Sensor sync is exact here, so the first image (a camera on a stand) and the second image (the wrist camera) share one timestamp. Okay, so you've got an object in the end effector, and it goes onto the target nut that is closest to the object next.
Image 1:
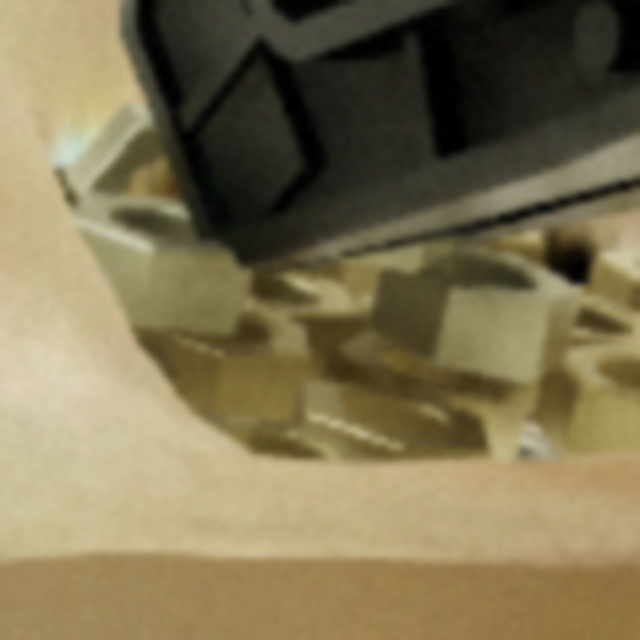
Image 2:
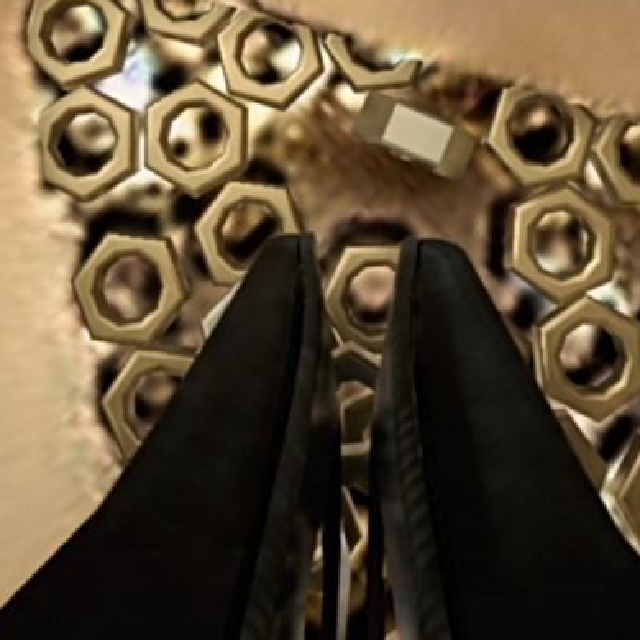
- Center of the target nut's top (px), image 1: (397, 412)
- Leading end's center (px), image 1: (351, 236)
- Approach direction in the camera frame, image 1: [-0.24, 0.93, 0.28]
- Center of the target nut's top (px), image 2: (300, 530)
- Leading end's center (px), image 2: (350, 407)
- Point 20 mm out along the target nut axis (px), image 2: (294, 611)
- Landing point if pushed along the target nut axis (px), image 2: (349, 397)
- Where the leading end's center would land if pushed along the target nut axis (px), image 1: (328, 338)

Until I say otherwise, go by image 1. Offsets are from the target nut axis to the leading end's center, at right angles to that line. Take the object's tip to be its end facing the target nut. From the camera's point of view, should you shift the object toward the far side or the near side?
The near side

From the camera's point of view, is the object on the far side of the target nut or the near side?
The far side

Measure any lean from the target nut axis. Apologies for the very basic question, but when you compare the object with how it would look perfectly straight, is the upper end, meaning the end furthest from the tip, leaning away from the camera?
No

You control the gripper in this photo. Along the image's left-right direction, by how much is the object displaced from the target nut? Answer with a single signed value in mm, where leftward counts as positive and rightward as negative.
+3.6 mm

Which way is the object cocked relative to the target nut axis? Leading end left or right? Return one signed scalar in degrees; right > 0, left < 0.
-1

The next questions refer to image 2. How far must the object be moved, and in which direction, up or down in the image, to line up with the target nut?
9.0 mm down

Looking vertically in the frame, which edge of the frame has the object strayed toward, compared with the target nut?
The top edge
